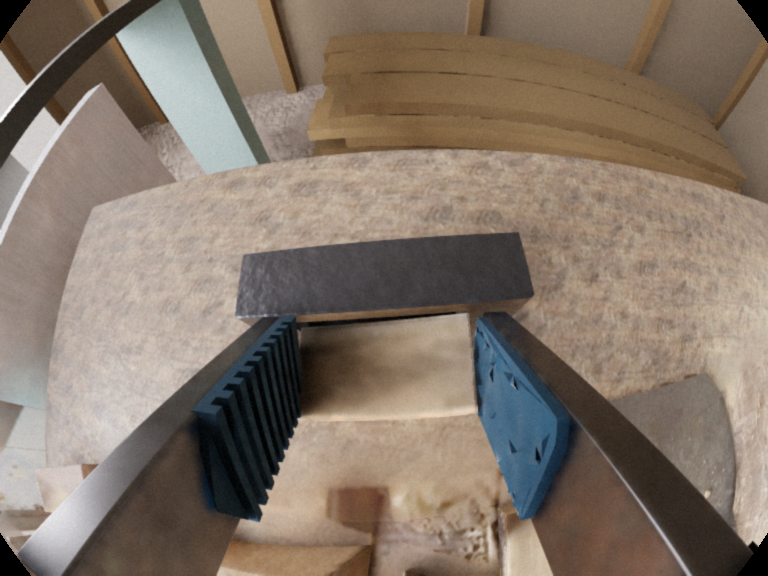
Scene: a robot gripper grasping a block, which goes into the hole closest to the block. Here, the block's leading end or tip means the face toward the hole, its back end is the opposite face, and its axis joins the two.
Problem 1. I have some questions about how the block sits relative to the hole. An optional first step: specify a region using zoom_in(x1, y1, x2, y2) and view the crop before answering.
zoom_in(180, 190, 530, 540)
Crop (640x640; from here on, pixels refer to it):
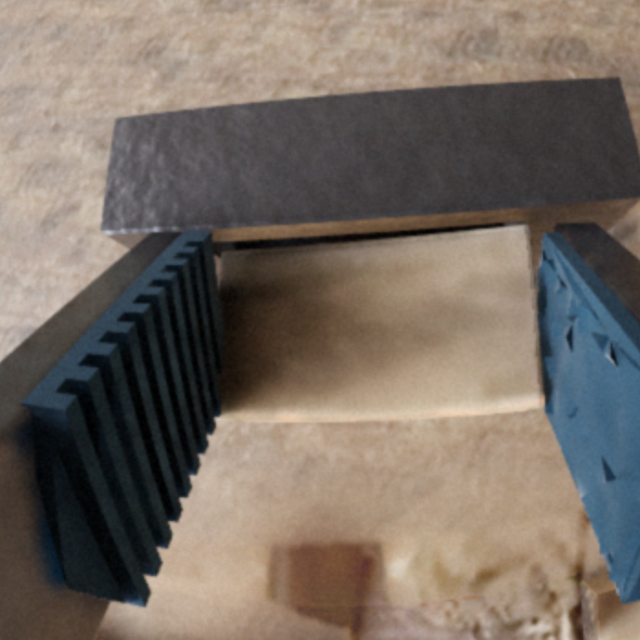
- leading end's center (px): (377,251)
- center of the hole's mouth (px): (365,249)
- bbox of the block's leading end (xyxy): [219, 220, 529, 273]
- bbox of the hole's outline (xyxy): [200, 220, 527, 270]
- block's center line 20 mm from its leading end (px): (382,388)
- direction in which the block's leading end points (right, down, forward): [-0.04, -0.92, 0.39]
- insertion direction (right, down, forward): [-0.05, -0.93, 0.38]
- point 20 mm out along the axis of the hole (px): (372,381)
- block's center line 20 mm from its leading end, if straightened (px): (384,388)
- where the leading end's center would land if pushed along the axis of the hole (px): (376,244)
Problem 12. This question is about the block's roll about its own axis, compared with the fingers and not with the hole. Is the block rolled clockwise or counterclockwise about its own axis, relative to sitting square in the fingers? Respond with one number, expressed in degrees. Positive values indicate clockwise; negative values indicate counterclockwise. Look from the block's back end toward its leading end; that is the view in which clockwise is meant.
-10
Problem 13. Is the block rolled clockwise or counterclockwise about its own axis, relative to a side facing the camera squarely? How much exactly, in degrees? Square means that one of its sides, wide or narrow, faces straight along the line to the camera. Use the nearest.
counterclockwise, 10°
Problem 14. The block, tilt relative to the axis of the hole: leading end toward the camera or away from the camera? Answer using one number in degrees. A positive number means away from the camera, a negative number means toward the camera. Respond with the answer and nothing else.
1
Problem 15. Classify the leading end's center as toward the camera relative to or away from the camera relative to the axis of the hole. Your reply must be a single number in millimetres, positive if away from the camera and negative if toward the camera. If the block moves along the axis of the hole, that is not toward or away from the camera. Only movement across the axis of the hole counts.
-2.7
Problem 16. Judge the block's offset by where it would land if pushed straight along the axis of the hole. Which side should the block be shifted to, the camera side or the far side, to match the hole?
The far side, 2.7 mm.
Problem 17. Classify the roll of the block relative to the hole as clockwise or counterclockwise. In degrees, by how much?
counterclockwise, 7°
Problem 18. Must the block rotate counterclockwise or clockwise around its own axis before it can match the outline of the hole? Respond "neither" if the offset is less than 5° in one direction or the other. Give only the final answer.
clockwise
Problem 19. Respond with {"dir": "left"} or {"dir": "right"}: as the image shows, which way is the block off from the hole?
{"dir": "right"}
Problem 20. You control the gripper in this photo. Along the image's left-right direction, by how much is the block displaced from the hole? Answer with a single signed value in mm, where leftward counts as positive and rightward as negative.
-1.7 mm
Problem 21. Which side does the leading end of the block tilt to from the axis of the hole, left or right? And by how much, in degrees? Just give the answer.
right, 1°
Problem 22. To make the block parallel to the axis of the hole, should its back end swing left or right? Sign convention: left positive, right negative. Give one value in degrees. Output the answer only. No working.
-1
